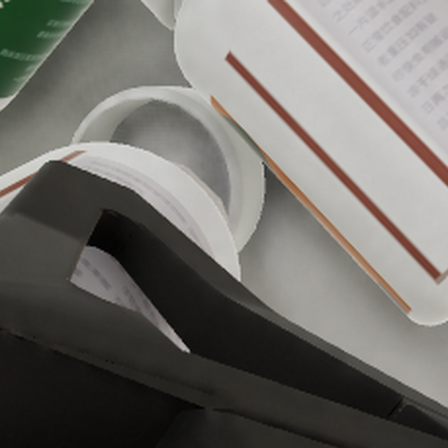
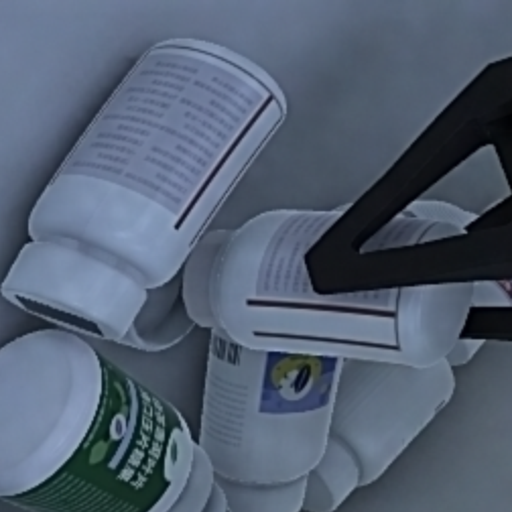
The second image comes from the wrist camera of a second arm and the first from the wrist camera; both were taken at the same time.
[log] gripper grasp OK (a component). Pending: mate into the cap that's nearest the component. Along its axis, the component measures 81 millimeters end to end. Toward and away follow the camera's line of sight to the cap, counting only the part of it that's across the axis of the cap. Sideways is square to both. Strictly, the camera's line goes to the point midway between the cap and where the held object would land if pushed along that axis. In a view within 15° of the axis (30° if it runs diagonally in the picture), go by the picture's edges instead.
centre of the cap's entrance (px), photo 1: (145, 189)
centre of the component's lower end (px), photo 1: (148, 243)
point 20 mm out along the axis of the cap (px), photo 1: (94, 200)
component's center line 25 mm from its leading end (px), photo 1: (99, 284)
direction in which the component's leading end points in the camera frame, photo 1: [0.34, -0.34, 0.88]
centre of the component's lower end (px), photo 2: (213, 278)
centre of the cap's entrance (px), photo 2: (172, 295)
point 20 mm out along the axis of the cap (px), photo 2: (218, 306)
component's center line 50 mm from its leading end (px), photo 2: (353, 285)
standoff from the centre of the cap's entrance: 9.3 mm
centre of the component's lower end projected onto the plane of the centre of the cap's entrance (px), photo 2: (192, 273)
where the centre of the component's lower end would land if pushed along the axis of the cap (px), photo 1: (170, 236)
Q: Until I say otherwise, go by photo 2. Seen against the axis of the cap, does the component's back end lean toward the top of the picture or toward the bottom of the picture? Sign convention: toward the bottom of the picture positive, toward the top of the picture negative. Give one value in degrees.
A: -11
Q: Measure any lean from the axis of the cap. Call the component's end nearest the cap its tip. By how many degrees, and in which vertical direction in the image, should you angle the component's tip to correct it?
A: 11° up
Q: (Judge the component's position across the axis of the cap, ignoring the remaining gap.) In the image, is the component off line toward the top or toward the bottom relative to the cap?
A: Toward the top
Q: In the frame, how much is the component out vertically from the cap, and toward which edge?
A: 8.8 mm, toward the top edge
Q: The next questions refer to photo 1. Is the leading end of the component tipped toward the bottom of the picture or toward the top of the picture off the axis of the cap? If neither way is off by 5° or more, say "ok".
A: up
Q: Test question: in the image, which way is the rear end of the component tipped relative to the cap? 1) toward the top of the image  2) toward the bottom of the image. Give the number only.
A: 2
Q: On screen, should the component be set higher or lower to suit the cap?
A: higher
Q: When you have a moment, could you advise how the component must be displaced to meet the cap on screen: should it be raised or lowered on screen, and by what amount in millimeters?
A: Raised, 10.1 mm
